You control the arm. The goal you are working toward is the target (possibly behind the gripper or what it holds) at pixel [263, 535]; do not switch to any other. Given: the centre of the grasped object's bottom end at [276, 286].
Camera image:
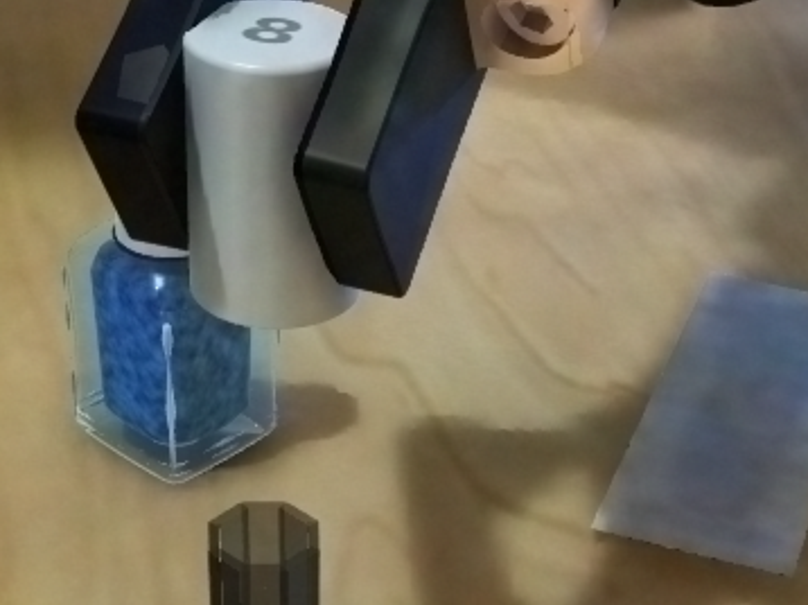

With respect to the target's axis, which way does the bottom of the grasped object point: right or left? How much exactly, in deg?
0°
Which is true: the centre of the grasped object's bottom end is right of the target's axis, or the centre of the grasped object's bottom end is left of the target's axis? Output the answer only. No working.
Right
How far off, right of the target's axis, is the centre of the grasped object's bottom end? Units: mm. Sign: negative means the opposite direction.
1.6
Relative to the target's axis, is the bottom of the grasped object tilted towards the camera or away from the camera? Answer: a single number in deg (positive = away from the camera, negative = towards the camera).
-1
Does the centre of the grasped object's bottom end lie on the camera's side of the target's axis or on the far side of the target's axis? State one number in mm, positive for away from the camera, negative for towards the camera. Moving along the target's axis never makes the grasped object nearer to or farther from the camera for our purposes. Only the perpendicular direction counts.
2.6
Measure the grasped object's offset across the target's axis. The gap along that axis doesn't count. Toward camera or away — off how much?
2.6 mm away from the camera.
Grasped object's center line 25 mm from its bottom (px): [273, 55]
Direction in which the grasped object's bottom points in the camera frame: [-0.05, 0.77, 0.63]
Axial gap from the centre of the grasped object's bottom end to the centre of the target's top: 31.1 mm
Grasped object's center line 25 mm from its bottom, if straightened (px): [275, 57]
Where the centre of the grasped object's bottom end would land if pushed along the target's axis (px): [277, 521]
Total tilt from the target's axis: 1°
